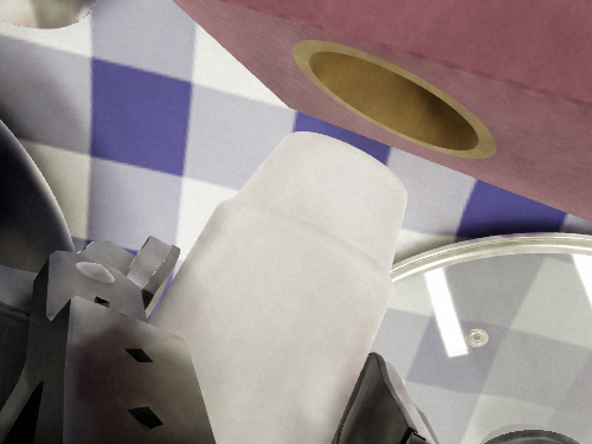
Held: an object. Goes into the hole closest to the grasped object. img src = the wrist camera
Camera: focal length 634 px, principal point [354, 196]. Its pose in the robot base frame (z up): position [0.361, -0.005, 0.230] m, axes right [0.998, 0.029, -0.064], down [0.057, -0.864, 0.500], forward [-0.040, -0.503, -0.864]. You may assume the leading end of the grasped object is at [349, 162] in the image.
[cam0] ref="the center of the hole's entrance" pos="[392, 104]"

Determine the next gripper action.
Swing the object's rear end 7 degrees to the far side, pivoting on its leading end. Shift the object 2 mm right and 3 mm to the far side. Then guide it straight in.

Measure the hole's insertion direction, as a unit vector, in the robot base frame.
[0.40, 0.72, -0.57]

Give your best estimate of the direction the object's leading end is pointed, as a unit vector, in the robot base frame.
[0.37, 0.65, -0.67]

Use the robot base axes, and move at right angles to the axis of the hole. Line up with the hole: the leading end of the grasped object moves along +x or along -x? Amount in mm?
2 mm +x
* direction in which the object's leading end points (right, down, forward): [0.43, -0.87, 0.24]
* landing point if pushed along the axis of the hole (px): [384, 95]
